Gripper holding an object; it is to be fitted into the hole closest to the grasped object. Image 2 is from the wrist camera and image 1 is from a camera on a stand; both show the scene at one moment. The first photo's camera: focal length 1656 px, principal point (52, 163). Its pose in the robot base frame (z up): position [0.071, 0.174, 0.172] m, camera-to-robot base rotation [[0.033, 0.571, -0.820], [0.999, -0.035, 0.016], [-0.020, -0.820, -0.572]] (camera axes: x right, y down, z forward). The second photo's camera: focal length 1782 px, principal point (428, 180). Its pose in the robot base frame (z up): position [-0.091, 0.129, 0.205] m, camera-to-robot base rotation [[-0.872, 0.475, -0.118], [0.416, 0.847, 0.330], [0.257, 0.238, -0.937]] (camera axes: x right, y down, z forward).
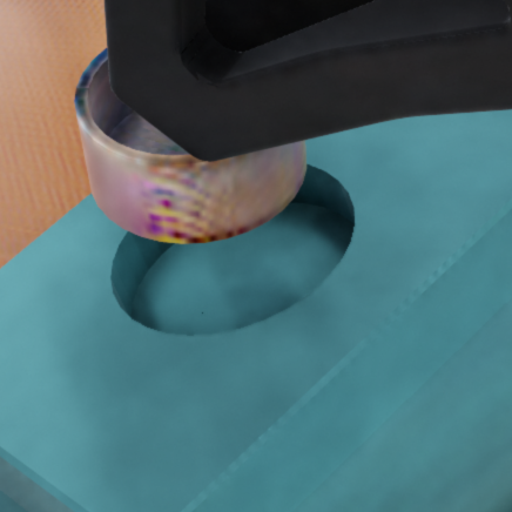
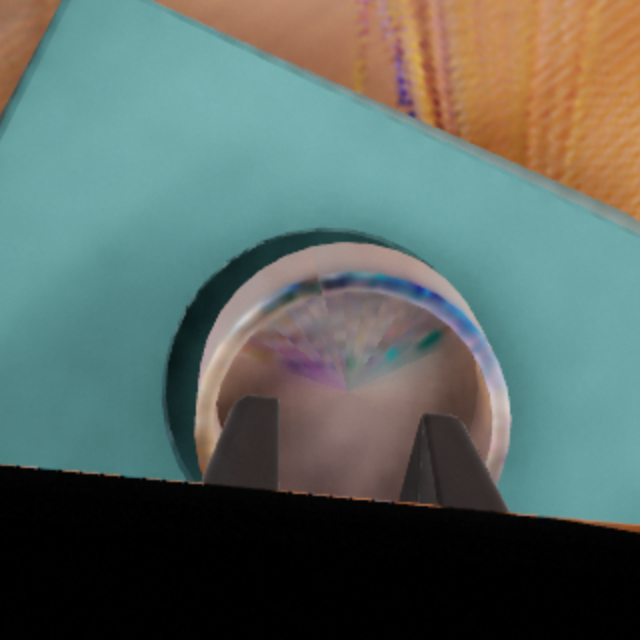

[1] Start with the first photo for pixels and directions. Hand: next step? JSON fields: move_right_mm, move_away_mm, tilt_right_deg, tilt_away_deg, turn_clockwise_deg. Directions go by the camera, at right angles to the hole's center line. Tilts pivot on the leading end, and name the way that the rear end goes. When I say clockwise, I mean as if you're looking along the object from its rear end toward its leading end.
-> {"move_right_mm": 0.0, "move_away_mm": -1.6, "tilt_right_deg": -11, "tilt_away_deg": 8, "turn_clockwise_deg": 0}
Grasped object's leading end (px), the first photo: (197, 166)
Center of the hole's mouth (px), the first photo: (230, 243)
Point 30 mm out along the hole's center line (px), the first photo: (149, 54)
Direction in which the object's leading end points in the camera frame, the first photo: [0.16, 0.74, 0.66]
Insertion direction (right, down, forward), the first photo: [0.37, 0.76, 0.54]
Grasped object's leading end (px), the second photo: (346, 385)
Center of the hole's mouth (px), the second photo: (326, 391)
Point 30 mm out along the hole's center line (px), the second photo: (341, 407)
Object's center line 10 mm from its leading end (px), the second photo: (352, 418)
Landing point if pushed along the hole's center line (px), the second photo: (340, 380)
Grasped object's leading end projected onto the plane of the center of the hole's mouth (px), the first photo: (226, 236)
